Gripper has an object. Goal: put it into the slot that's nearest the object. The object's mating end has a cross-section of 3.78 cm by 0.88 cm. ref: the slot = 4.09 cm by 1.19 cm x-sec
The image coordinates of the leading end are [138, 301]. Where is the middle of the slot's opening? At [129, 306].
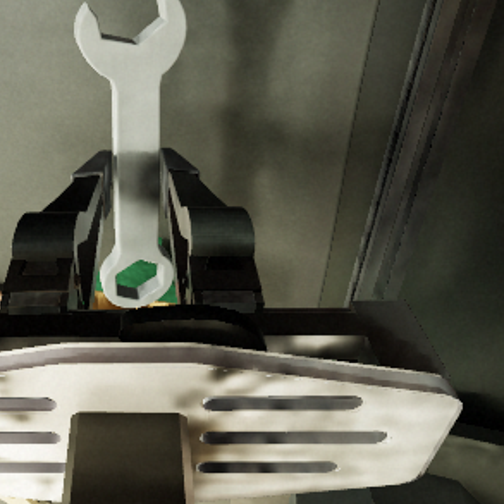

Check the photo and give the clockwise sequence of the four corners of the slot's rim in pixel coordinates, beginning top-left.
[96, 292], [169, 304], [165, 321], [90, 308]
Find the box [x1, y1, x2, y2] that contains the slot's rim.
[90, 292, 169, 321]
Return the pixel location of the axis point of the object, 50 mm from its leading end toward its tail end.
[137, 226]
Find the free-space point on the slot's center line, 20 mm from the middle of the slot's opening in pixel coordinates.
[128, 277]
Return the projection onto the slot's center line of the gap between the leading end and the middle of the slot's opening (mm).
4.3 mm
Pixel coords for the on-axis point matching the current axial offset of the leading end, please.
[129, 300]
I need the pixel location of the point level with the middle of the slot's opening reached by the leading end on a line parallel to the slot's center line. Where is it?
[138, 307]
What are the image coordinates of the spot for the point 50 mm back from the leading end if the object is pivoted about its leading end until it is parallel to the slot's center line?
[135, 224]
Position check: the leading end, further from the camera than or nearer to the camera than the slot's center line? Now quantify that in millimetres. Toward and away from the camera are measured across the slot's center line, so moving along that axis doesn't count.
Nearer, 0.9 mm
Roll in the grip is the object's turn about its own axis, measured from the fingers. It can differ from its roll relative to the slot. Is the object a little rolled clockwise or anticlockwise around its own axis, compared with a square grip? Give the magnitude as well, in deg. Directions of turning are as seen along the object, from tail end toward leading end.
Anticlockwise, 15.1 deg
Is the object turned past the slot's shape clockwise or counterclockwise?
counterclockwise
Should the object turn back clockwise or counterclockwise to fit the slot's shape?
clockwise
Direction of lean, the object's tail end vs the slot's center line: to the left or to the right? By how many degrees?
Right, 0.8 deg
